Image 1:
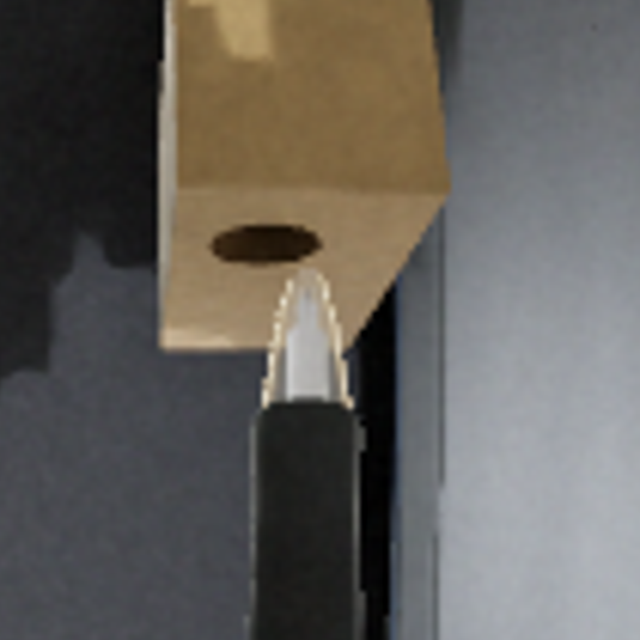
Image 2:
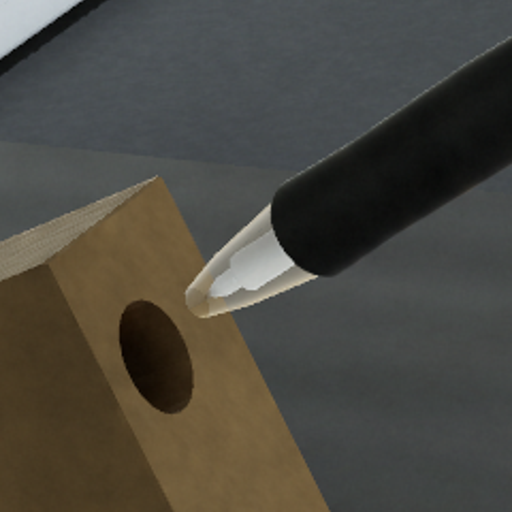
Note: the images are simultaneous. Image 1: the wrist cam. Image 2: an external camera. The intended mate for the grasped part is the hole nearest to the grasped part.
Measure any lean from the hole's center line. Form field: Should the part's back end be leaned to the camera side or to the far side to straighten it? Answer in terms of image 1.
The back end should be leaned 10° to the far side.

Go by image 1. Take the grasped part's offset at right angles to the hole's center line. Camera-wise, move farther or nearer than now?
Farther

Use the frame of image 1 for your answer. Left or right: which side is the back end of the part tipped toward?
Left

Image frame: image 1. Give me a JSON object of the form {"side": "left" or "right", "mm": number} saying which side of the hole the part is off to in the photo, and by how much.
{"side": "right", "mm": 4.5}

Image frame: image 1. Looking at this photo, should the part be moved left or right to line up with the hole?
It should be moved left.
